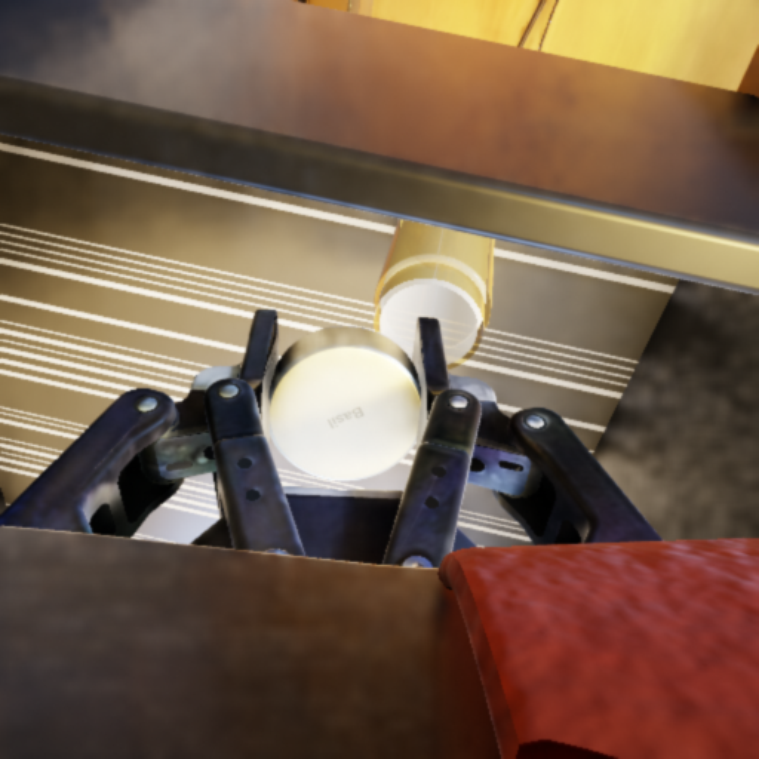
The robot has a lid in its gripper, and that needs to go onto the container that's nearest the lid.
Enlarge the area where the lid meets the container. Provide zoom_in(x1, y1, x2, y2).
zoom_in(150, 110, 580, 540)
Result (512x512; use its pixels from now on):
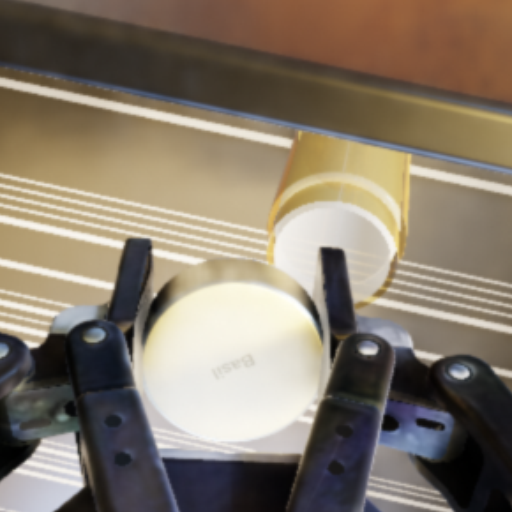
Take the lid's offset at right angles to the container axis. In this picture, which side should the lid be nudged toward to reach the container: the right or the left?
It should be nudged toward the right.
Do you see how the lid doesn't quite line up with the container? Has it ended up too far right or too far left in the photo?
It's ended up too far left.
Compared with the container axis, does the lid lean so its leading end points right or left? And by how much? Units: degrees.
10° left
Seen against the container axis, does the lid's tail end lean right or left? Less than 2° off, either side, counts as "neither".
Right
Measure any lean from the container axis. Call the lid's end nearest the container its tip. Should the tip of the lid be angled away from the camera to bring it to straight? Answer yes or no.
no
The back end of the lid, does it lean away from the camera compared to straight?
No
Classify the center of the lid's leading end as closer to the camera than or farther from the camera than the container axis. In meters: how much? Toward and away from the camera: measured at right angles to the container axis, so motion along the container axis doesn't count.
0.0024 m closer
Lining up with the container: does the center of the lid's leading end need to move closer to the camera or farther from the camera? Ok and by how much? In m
0.0024 m farther
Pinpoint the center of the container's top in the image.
(335, 239)
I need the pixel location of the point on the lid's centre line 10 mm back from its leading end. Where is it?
(233, 359)
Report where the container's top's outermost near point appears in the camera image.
(351, 179)
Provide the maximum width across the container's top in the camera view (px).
137
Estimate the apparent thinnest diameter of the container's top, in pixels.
116
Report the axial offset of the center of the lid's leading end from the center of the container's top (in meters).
0.0607
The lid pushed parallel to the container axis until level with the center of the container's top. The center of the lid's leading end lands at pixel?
(271, 216)
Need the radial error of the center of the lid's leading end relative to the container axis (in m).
0.0208
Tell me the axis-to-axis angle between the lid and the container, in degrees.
16
